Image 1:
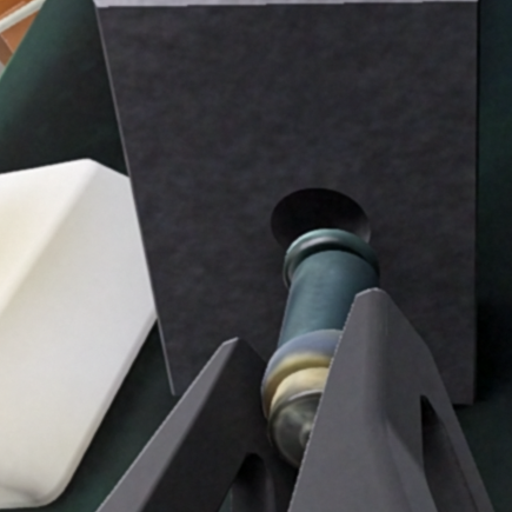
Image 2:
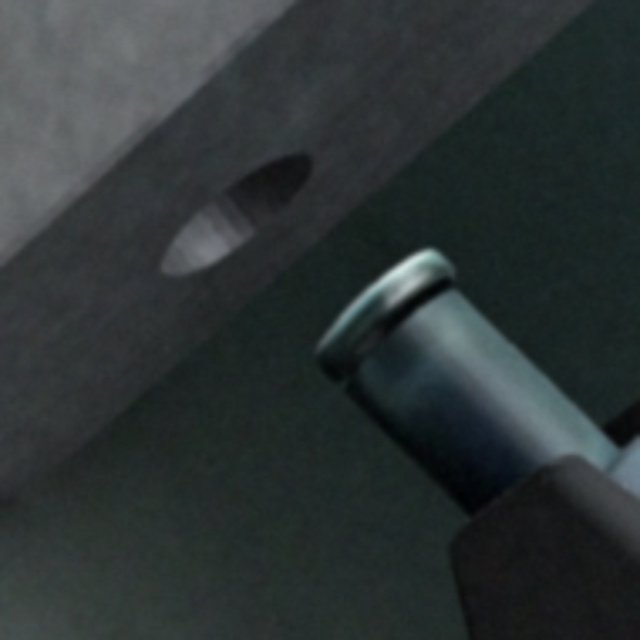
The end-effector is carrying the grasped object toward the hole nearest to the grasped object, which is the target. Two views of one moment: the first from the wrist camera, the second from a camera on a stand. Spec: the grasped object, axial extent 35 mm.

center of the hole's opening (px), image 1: (320, 227)
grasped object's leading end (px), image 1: (332, 266)
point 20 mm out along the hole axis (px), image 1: (308, 317)
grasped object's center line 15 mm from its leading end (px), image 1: (324, 334)
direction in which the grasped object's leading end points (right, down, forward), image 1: [0.10, -0.48, 0.87]
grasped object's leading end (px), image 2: (374, 305)
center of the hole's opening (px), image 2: (238, 215)
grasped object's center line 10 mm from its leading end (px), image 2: (453, 390)
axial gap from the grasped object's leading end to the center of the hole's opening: 13 mm
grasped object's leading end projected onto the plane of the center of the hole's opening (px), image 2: (283, 189)
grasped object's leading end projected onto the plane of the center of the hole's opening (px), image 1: (338, 208)

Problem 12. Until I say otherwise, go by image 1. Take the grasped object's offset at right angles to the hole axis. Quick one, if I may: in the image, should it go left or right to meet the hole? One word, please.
left

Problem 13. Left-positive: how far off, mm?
-3 mm

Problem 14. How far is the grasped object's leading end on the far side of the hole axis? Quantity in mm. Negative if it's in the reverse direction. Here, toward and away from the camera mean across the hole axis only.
-4

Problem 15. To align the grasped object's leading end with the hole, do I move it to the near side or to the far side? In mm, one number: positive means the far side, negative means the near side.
+4

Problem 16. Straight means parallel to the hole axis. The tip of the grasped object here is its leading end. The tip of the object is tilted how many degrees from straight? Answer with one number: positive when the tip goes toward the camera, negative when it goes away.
-5°

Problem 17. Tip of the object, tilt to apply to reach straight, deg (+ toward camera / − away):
5°
